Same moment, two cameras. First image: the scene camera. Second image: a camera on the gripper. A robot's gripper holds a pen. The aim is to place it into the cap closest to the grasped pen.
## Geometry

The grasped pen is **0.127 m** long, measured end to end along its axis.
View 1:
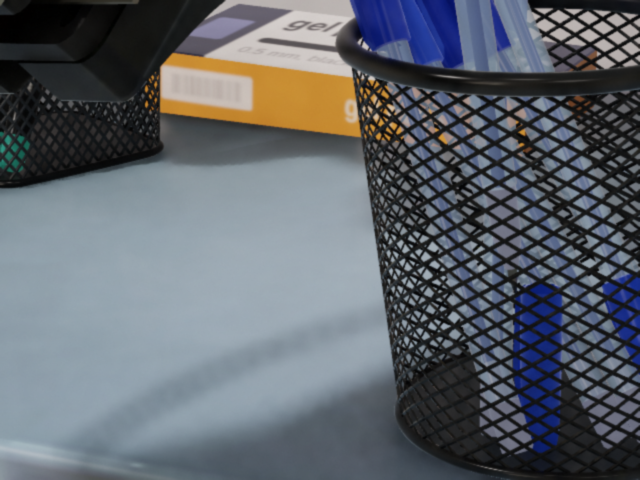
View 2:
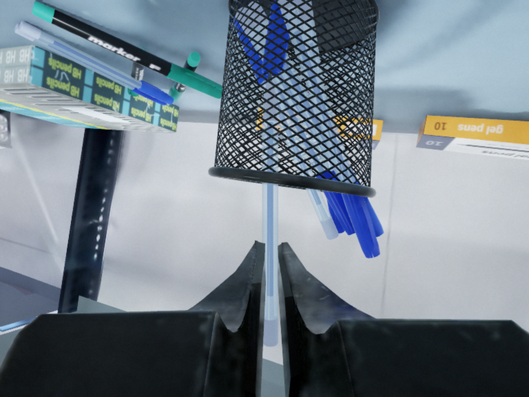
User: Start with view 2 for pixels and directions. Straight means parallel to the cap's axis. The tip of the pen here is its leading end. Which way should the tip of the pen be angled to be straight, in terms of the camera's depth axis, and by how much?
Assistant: Toward the camera, 4°
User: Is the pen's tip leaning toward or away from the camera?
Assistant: It's leaning away from the camera.
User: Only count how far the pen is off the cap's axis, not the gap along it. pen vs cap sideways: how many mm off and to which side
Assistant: 1 mm, left
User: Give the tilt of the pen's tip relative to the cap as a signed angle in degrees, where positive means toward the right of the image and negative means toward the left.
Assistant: -8°
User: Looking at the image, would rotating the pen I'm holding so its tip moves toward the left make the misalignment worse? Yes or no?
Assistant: Yes
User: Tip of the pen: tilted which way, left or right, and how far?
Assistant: 8° to the left
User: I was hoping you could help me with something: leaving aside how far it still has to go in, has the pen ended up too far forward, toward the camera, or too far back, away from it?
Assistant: forward
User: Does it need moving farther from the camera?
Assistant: Yes.
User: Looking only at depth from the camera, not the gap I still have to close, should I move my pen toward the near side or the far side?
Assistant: Toward the far side.
